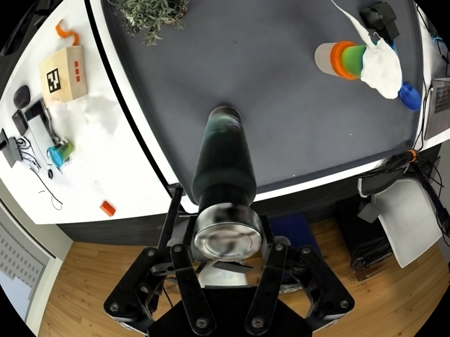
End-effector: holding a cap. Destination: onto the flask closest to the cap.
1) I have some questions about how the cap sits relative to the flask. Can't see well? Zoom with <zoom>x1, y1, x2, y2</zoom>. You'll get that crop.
<zoom>170, 170, 280, 280</zoom>
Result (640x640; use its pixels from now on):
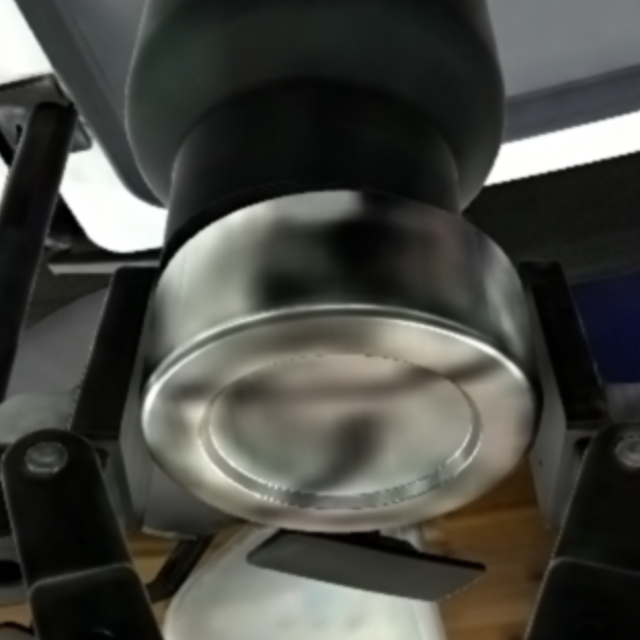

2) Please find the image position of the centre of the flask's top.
(313,287)

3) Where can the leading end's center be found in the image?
(339,324)

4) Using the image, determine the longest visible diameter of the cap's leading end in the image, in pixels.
371

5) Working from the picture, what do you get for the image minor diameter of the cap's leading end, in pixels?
239

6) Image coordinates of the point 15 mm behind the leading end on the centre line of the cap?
(340,401)

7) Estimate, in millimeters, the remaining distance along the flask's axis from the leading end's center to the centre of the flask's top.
7.0 mm

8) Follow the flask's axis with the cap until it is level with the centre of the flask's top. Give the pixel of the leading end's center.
(338,288)

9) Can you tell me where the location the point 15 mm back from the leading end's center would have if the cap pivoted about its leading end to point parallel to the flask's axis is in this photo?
(340,406)

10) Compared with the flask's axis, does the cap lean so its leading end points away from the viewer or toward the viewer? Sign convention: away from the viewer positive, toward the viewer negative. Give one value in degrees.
5

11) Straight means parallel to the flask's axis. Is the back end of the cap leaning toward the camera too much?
Yes
